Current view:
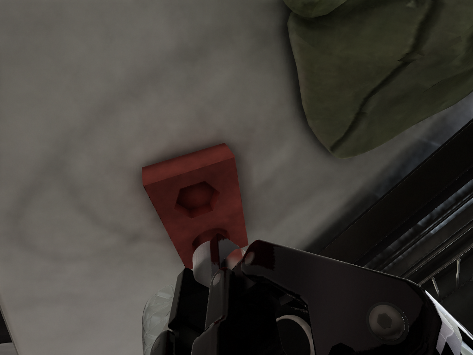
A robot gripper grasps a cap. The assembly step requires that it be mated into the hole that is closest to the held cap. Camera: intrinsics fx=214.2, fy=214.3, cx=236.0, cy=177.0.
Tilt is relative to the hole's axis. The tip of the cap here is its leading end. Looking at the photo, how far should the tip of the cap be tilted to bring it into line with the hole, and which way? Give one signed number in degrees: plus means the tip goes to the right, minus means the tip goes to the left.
-7°
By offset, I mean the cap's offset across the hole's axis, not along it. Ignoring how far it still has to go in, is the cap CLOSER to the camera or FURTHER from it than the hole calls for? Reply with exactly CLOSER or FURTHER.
CLOSER
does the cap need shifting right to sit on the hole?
yes
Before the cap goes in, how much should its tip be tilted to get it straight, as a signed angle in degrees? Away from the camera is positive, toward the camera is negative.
-15°
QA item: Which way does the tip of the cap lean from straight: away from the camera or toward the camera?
The tip leans 15° away from the camera.
